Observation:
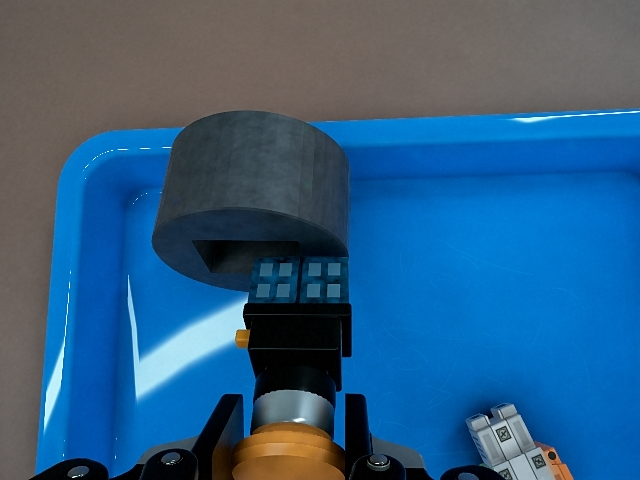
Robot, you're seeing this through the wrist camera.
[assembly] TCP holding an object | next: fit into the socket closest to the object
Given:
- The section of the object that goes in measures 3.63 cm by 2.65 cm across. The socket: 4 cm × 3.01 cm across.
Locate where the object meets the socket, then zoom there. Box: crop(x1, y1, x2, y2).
crop(130, 110, 500, 480)
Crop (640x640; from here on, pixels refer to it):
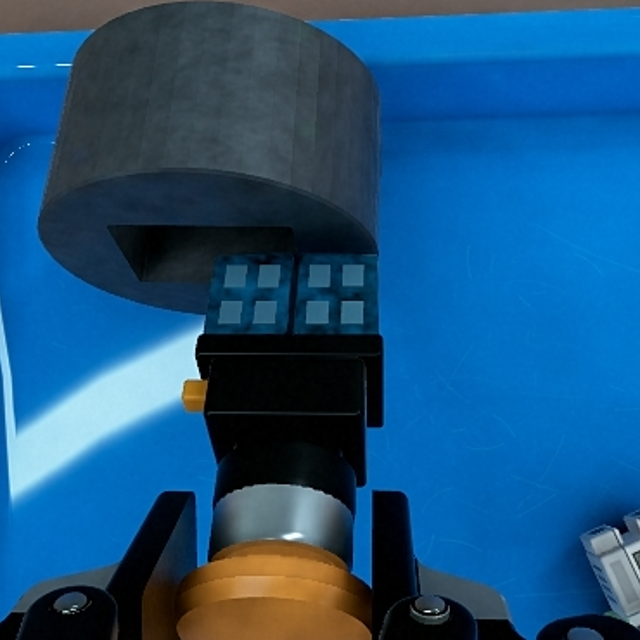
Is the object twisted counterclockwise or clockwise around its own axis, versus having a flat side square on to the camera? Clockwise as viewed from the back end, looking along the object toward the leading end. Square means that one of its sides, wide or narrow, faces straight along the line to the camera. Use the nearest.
Counterclockwise
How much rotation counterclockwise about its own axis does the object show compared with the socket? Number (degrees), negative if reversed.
0
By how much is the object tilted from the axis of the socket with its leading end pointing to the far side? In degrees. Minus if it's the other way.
17
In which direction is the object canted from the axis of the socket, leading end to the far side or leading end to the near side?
Far side
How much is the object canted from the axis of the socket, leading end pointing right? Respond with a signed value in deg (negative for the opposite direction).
2
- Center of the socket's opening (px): (210, 256)
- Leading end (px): (301, 275)
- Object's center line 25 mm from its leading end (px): (294, 367)
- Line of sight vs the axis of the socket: 65 deg
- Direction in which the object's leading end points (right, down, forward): [0.04, -0.72, 0.69]
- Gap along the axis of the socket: 3 mm
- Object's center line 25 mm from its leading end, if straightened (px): (295, 382)
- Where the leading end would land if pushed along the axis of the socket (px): (302, 262)
